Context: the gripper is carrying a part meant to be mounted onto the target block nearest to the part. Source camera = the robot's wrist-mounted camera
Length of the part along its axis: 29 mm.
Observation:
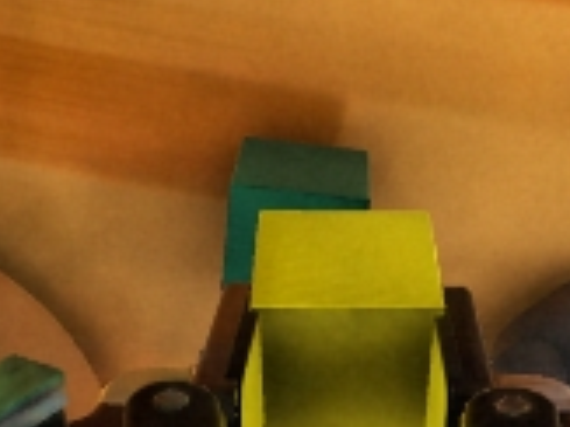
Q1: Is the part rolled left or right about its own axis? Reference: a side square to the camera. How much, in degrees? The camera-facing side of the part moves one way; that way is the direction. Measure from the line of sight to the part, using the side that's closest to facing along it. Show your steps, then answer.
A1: Across its leading end, its midline runs from [260, 278] to [425, 279]
Square to the camera, that would run from [260, 280] to [425, 276]
So it's rolled about 2° right
Final answer: 2° right
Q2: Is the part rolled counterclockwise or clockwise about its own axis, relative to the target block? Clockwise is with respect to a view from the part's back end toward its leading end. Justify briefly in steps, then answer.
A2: Across its leading end, its midline runs from [260, 278] to [425, 279]
Matched to the target block, that would run from [260, 271] to [424, 285]
So it's rolled about 5° counterclockwise
Final answer: Counterclockwise
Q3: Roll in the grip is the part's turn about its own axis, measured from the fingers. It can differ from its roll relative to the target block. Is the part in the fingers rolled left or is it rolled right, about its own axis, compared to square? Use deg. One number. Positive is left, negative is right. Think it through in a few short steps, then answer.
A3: Across its leading end, its midline runs from [260, 278] to [425, 279]
Square in the fingers, that would run from [260, 277] to [425, 279]
So it's rolled about 0°
Final answer: 0
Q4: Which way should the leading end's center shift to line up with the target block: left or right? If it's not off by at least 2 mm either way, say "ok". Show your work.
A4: Leading end at [343, 279], target block at [293, 255]
Gap along the axis ≈ 36.4 mm
Pushed straight on, it lands at [345, 197]
Its miss has a component of 47.3 px right
Scale that way ≈ 4.81 px/mm
Offset = 47.3 / 4.81 = 9.8 mm
Final answer: Left
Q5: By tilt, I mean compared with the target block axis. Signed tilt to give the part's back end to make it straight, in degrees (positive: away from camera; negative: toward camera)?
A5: -6°
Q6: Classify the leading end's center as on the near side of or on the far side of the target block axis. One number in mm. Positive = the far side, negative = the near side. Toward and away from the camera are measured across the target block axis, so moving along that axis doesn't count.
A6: -14.2
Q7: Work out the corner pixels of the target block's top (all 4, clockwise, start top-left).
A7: [229, 182], [371, 199], [354, 322], [218, 307]
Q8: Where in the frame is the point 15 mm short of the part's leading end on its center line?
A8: [344, 329]
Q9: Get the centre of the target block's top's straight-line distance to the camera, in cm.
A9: 23.8 cm
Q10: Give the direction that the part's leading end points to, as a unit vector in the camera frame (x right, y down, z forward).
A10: [-0.03, -0.31, 0.95]
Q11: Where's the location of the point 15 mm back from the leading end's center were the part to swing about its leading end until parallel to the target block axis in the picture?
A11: [342, 321]
